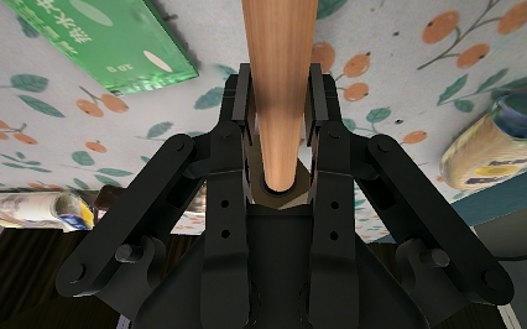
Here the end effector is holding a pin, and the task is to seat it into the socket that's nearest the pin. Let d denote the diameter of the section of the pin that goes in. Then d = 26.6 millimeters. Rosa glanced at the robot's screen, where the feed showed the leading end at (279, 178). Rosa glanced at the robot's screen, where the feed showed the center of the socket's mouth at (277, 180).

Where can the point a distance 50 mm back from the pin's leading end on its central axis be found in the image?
(279, 147)
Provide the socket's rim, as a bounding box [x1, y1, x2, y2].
[262, 166, 293, 194]
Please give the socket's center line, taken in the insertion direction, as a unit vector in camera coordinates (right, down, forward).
[0.06, 0.57, 0.82]
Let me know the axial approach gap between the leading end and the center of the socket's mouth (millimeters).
4.0 mm
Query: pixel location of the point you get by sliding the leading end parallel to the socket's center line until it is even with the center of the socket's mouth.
(279, 180)
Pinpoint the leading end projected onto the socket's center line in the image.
(277, 178)
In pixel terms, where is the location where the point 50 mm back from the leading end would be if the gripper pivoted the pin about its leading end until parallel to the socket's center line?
(277, 146)
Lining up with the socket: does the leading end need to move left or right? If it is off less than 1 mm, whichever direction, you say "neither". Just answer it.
left
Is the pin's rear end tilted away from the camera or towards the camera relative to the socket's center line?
towards
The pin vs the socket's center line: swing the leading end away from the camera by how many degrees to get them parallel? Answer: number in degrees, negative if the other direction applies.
-2
